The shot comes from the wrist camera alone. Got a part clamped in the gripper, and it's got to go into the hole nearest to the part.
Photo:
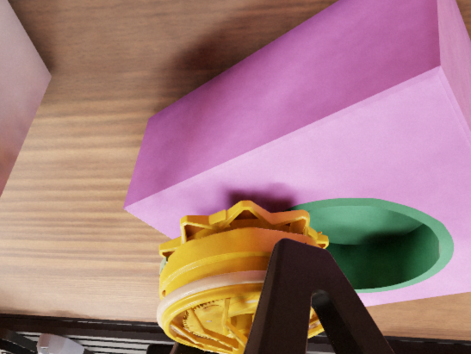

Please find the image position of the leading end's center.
[243, 248]
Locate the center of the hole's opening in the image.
[349, 254]
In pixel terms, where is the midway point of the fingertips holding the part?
[248, 287]
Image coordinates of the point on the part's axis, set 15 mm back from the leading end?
[247, 293]
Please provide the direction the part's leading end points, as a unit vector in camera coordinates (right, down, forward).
[-0.07, -0.91, 0.41]
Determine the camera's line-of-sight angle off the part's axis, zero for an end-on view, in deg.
61
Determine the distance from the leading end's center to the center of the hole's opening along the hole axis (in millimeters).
8
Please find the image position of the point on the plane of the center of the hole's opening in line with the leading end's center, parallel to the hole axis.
[247, 226]
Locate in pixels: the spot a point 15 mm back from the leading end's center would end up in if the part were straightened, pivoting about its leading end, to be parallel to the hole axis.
[236, 293]
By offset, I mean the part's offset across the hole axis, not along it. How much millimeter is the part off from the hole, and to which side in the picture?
33 mm to the left
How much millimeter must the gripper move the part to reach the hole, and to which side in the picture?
33 mm to the right
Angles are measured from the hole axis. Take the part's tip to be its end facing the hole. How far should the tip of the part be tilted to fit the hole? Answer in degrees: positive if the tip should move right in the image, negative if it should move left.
+11°
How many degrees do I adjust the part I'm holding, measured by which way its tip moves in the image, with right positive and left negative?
11°
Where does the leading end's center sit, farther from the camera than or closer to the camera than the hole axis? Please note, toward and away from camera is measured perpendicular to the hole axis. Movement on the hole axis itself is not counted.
Closer
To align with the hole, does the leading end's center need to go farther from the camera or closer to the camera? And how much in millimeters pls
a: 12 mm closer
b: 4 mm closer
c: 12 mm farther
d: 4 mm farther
c
